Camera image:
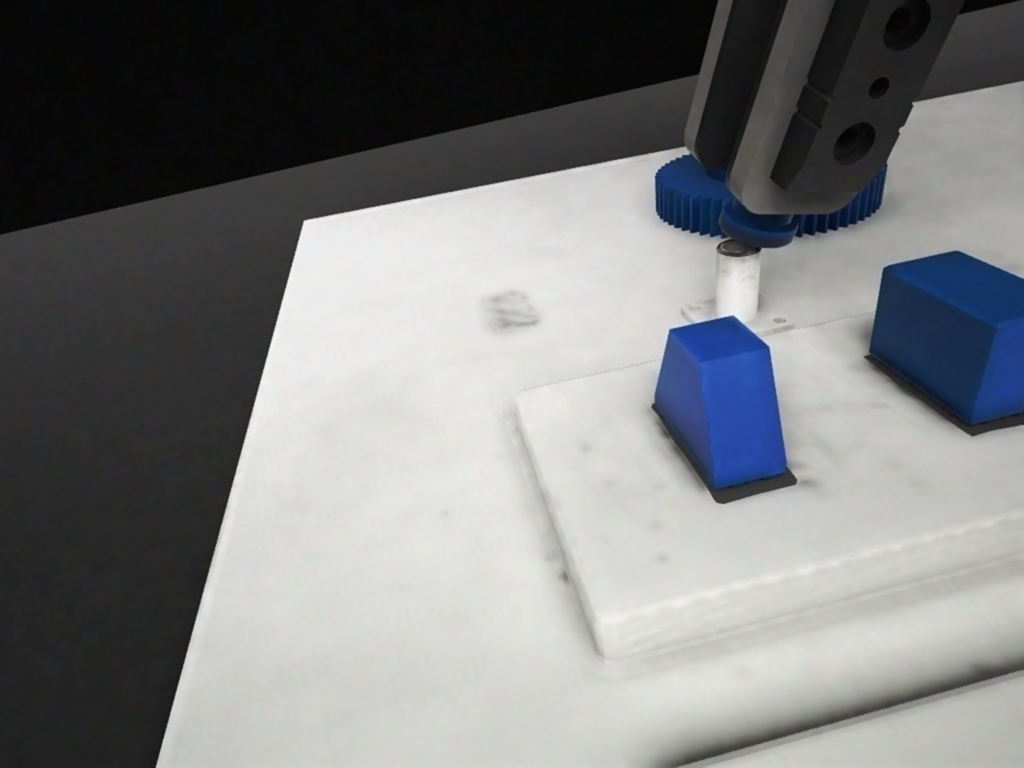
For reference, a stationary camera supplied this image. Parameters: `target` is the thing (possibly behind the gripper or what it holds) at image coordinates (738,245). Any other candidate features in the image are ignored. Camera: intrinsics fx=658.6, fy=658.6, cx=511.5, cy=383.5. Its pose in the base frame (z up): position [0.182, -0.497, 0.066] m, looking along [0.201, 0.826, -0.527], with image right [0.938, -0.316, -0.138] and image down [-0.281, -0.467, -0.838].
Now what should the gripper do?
Swing the held object's top 15° left and 3° to the far side, pivoting on its bottom. Move the held object 2.8 mm left and 2.0 mm to the near side. Then guide it straight on.
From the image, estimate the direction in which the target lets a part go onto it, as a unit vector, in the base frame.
[0.00, 0.00, -1.00]
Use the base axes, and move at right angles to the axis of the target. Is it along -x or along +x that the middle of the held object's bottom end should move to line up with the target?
-x
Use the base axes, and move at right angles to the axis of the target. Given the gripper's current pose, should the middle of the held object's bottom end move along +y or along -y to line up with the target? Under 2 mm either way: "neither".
neither
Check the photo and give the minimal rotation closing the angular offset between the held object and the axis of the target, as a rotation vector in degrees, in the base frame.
[-11, -10, 0]
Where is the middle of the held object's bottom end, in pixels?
(754,231)
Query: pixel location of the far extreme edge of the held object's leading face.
(755,216)
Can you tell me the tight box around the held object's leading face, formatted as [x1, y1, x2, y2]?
[717, 214, 792, 249]
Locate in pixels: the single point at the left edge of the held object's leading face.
(717,223)
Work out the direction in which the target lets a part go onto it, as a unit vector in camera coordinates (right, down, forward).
[0.14, 0.84, 0.53]
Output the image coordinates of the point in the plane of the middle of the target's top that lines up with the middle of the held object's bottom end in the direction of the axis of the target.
(754,241)
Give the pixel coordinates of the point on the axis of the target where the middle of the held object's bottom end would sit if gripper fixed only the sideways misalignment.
(739,235)
